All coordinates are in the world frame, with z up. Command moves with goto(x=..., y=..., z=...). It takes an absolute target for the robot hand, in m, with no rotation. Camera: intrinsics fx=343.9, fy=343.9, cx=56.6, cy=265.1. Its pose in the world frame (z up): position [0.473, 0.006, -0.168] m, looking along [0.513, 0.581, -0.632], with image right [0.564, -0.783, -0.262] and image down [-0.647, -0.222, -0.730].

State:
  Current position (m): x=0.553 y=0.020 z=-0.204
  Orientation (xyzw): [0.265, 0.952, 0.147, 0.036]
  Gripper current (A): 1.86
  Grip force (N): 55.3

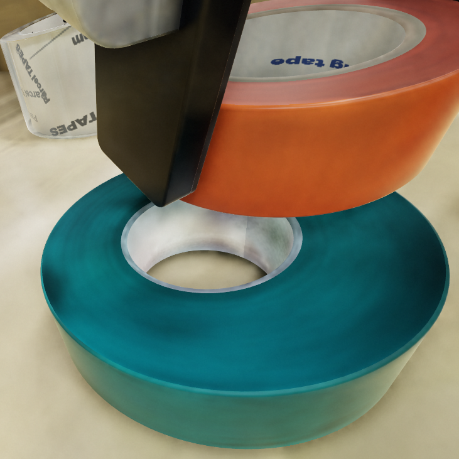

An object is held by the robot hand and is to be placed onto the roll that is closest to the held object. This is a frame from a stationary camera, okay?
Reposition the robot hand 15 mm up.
goto(x=0.553, y=0.020, z=-0.189)
